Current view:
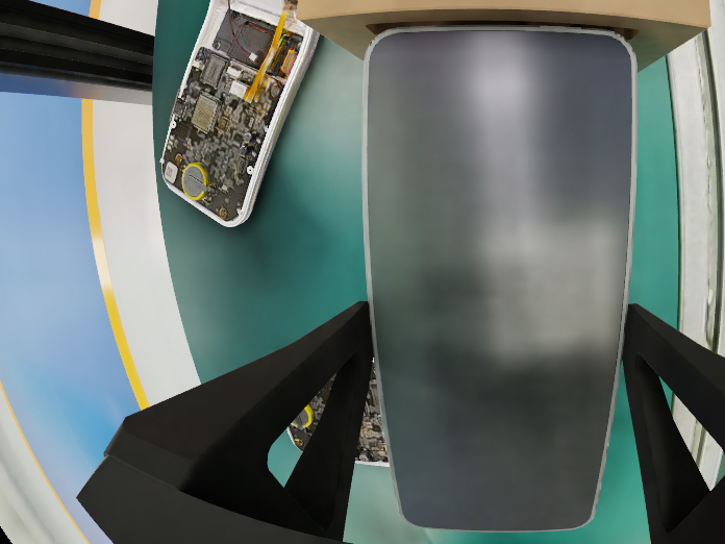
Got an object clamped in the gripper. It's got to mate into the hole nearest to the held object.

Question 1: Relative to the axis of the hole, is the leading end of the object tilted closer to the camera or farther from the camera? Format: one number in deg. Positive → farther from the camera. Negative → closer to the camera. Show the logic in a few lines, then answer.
Leading end at x=500, y=28
50 mm back along its center line: x=498, y=214
If it were straight, that would be at x=495, y=214
The difference has a component of 0.3 px farther from the camera
At about 0.52 px/mm, that's 0.3 / 0.52 = 0.6 mm
Its tail end leans asin(0.6 / 50) = 1° that way, so its leading end points closer to the camera
So: -1
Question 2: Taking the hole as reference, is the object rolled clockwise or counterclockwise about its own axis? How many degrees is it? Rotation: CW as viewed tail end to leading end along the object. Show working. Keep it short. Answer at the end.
Across its leading end, its midline runs from x=383, y=32 to x=617, y=34
Matched to the hole, that would run from x=384, y=32 to x=618, y=33
So it's rolled about 1° clockwise
So: clockwise, 1°
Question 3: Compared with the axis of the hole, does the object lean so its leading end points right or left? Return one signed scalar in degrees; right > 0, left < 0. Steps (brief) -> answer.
Leading end at x=500, y=28
50 mm back along its center line: x=498, y=214
If it were straight, that would be at x=495, y=214
The difference has a component of 3.0 px right
At about 3.77 px/mm, that's 3.0 / 3.77 = 0.8 mm
Its tail end leans asin(0.8 / 50) = 1° that way, so its leading end points left
So: -1
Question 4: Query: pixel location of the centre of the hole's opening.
x=501, y=27
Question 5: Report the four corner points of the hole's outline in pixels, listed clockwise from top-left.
x=363, y=24, x=641, y=29, x=629, y=41, x=376, y=36
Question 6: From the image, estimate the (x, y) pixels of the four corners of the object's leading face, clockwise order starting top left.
x=379, y=27, x=622, y=29, x=613, y=38, x=388, y=36
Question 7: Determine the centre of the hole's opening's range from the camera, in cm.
11.6 cm
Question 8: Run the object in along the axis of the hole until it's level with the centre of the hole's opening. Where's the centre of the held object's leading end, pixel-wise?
x=500, y=24
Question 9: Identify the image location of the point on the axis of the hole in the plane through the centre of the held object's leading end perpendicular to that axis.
x=501, y=31
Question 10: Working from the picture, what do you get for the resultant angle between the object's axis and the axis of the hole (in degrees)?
1°
